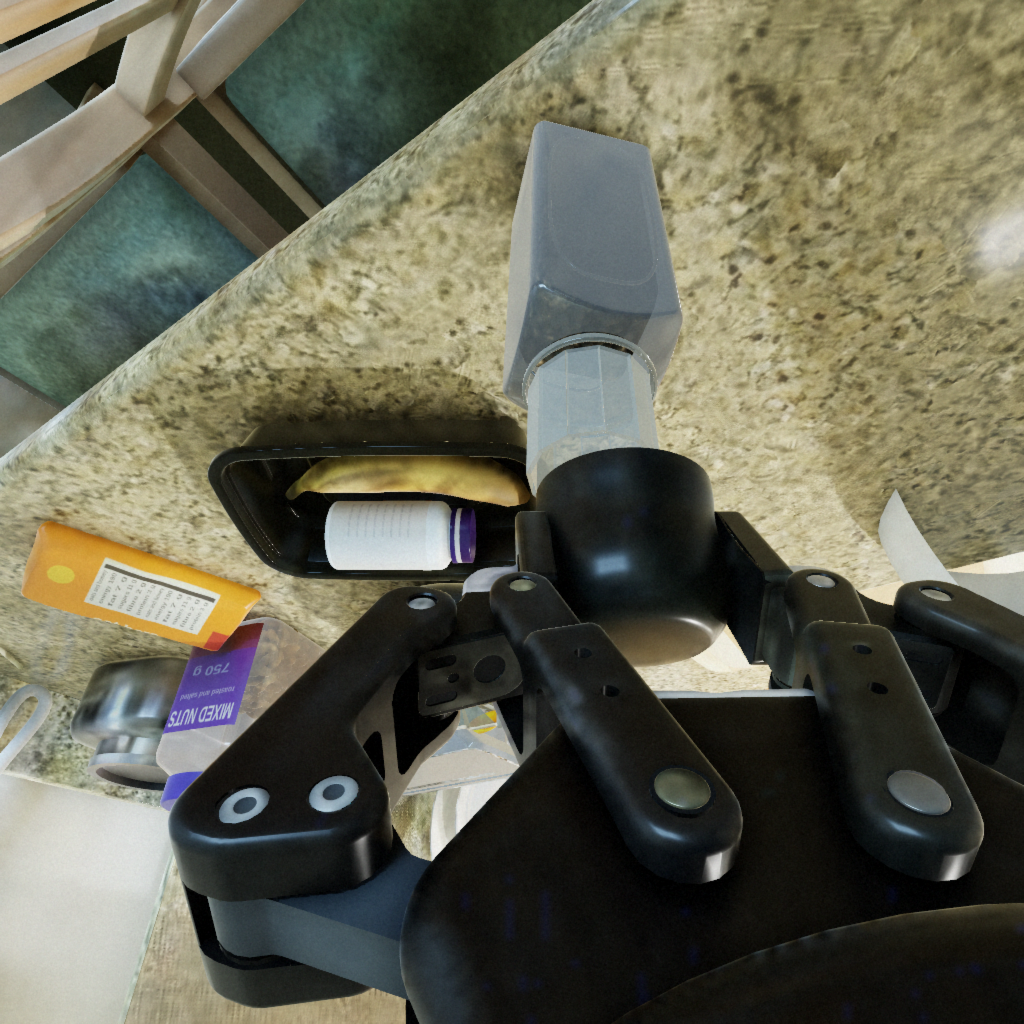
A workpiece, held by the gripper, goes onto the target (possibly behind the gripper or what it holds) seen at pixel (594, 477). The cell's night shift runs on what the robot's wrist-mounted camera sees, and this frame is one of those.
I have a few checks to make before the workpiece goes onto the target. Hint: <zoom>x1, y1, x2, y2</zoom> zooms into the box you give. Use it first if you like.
<zoom>440, 250, 950, 760</zoom>
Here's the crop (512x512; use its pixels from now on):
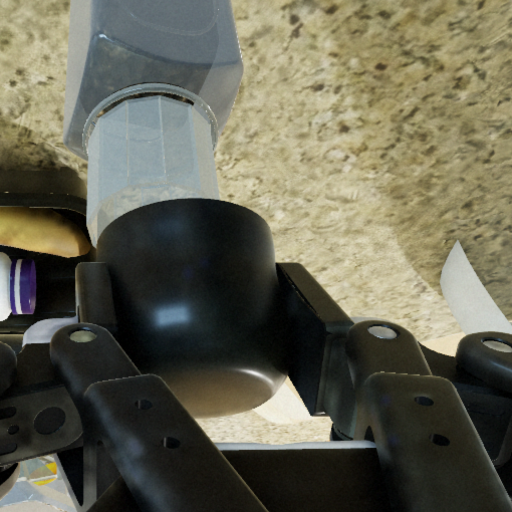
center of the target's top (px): (154, 228)
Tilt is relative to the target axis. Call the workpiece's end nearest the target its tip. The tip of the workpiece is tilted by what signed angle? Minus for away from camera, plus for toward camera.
+7°
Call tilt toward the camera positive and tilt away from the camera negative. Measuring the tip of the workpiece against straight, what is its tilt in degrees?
+7°
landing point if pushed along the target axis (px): (178, 199)
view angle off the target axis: 50 degrees
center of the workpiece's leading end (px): (182, 248)
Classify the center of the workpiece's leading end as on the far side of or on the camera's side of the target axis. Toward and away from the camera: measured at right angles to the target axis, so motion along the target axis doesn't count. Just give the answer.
camera's side
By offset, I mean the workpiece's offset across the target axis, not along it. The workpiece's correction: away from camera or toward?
Away from the camera.
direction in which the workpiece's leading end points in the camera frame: [0.02, -0.87, 0.49]
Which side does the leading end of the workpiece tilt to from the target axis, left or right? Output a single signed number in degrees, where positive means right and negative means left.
1
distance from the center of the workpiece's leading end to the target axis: 14.0 mm
